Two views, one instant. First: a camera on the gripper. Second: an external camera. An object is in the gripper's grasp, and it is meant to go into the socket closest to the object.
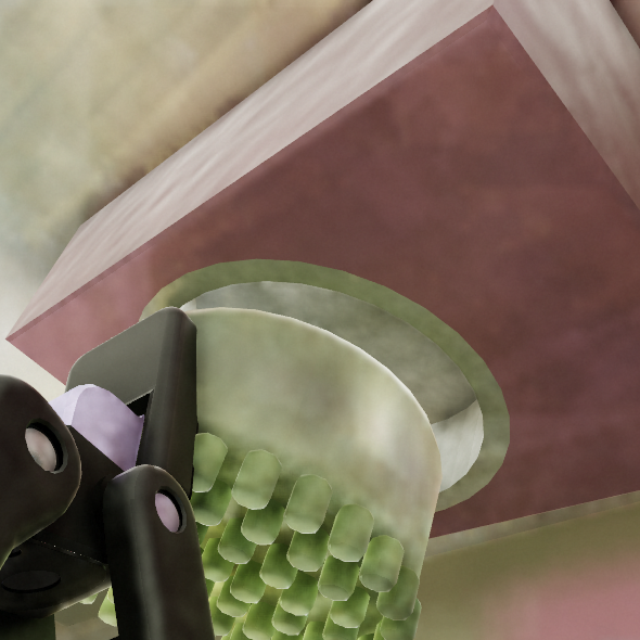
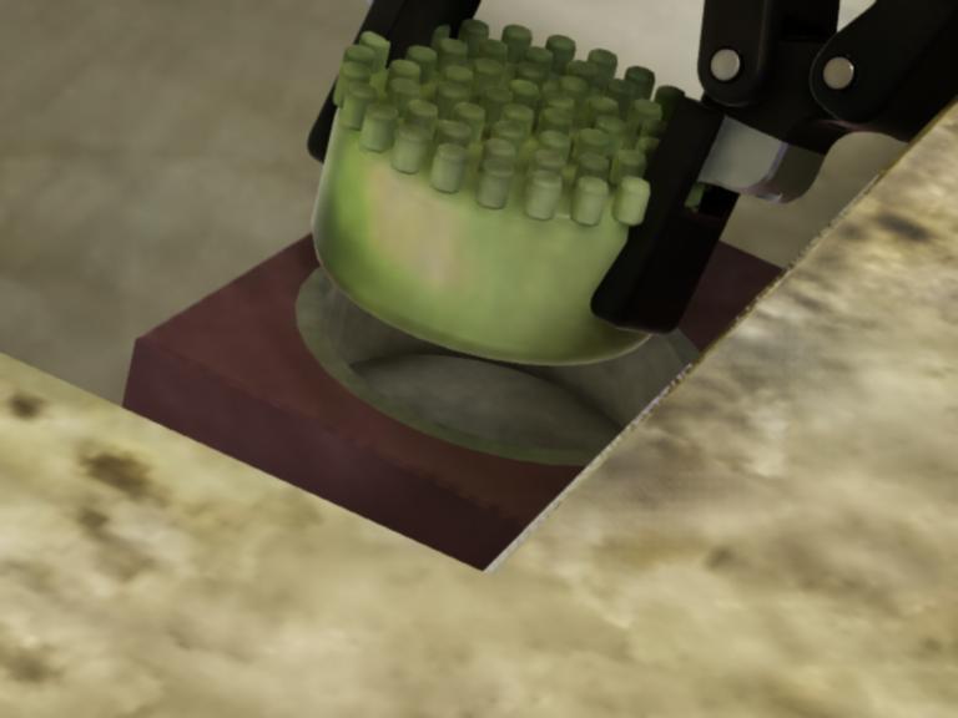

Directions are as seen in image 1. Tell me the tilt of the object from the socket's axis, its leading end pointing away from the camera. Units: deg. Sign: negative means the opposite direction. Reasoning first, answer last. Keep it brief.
Leading end at (276, 424)
30 mm back along its center line: (220, 567)
If it were straight, that would be at (220, 569)
The difference has a component of 2.2 px towards the camera
At about 2.76 px/mm, that's 2.2 / 2.76 = 0.8 mm
Its rear end leans asin(0.8 / 30) = 2° that way, so its leading end points away from the camera
Final answer: 2
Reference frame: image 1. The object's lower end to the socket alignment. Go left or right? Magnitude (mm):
right, 5.5 mm
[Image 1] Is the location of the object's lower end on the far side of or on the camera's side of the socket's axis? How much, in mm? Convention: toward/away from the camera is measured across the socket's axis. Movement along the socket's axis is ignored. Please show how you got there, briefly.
Image 1: leading end at (276, 424), socket at (314, 408)
Image 2: leading end at (485, 284), socket at (507, 347)
Let g be the gap along the axis, d the offset away from image 1's camera, and s the offset to the right in image 1
s ≈ -5.5 mm
In image 1 it looks 5.1 mm out along the axis: 0.8 g + 0.6 d + 0.01 s = 5.1
In image 2 it looks 9.2 mm out along the axis: 0.88 g - 0.46 d + 0.1 s = 9.2
Solving: g = 9.2 mm, d = -3.6 mm
Final answer: camera's side, 3.6 mm
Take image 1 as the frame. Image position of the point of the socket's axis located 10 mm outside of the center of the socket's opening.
(299, 450)
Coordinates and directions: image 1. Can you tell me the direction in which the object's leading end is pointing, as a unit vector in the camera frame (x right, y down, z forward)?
[0.26, -0.74, 0.61]
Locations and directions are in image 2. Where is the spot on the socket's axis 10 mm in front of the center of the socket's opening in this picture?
(520, 296)
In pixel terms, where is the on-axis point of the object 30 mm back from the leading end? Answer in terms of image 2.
(526, 123)
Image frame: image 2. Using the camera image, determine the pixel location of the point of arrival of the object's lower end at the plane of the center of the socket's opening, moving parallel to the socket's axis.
(473, 331)
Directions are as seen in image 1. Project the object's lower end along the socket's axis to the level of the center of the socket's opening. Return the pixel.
(291, 386)
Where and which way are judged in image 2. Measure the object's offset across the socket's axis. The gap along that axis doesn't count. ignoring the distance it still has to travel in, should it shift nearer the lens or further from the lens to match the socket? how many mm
nearer the lens, 2.3 mm
